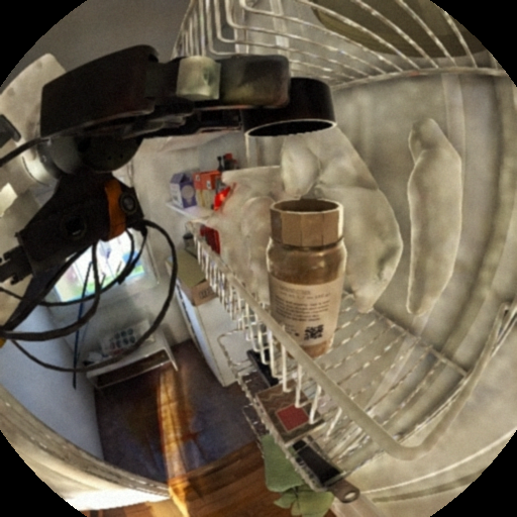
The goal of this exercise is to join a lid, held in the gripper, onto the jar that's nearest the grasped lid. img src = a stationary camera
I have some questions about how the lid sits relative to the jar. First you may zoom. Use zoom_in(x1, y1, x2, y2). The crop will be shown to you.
zoom_in(200, 100, 370, 270)
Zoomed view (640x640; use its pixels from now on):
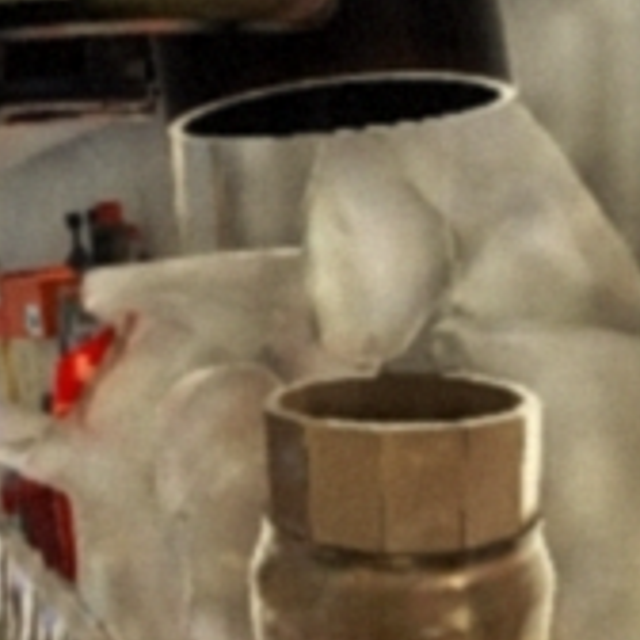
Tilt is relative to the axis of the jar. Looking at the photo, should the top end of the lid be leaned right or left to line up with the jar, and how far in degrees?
Right, 4°
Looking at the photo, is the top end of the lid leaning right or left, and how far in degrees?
Left, 4°
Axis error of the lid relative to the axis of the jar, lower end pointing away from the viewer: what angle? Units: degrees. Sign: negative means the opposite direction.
-1
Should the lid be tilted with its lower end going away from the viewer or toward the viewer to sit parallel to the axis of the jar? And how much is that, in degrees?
1° away
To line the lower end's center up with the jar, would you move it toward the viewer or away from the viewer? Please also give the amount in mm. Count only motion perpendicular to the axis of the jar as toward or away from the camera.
Unclear from this view: somewhere between 1.0 mm toward and 11.0 mm away. A closer look or another angle would help.
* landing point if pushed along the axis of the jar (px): [357, 402]
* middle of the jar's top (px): [400, 394]
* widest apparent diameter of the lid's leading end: 353 px
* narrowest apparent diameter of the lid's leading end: 56 px
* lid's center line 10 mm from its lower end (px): [329, 38]
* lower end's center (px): [341, 110]
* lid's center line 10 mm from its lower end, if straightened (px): [335, 37]
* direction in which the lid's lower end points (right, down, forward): [0.15, 0.90, 0.41]
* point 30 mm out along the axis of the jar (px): [392, 178]
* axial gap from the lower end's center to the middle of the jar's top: 38.8 mm
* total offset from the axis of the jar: 7.9 mm
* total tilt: 4°
